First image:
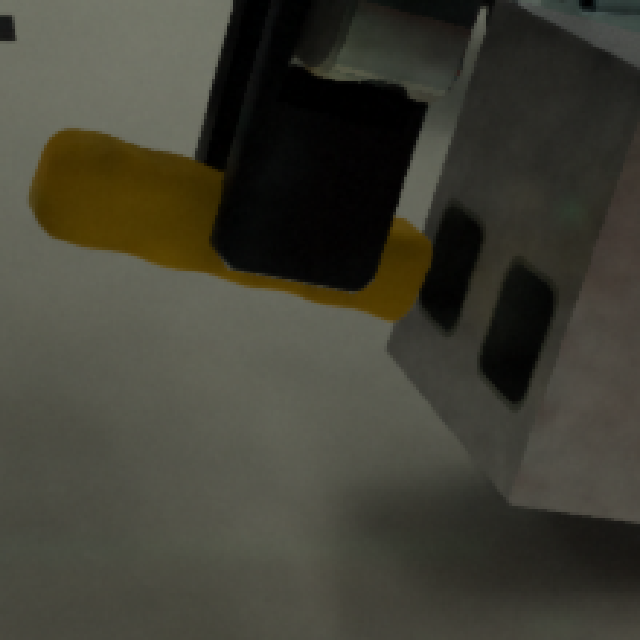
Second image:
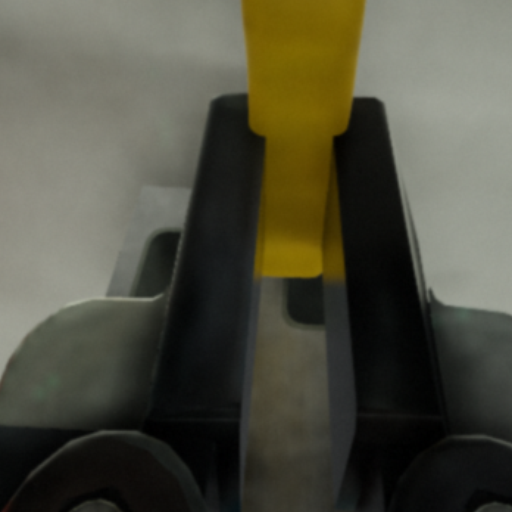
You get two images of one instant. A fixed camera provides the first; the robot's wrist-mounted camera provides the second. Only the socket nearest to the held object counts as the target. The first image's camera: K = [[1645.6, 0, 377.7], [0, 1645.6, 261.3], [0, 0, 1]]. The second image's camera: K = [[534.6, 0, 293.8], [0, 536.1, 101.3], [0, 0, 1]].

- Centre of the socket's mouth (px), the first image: x=449, y=266
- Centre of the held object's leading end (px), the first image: x=414, y=274
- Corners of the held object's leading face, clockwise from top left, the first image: x=417, y=222, x=443, y=247, x=412, y=326, x=387, y=299
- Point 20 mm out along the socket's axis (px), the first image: x=318, y=241
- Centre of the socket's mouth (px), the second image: x=331, y=280
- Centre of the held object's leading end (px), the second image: x=289, y=248
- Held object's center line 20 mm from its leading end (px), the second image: x=292, y=163
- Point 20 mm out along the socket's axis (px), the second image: x=344, y=199
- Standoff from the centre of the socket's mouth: 8.2 mm
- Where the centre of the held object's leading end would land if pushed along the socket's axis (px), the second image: x=287, y=278
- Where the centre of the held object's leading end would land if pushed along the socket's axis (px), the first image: x=469, y=284

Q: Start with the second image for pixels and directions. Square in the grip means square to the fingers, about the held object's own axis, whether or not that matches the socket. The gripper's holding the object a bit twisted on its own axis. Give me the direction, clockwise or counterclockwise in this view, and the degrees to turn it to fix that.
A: Counterclockwise, 2.1°

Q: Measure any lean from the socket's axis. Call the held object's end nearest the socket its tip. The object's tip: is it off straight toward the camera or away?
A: Away, by 4.0°.

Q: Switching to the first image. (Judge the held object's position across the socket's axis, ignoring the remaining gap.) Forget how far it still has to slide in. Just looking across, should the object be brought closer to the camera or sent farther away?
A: farther away
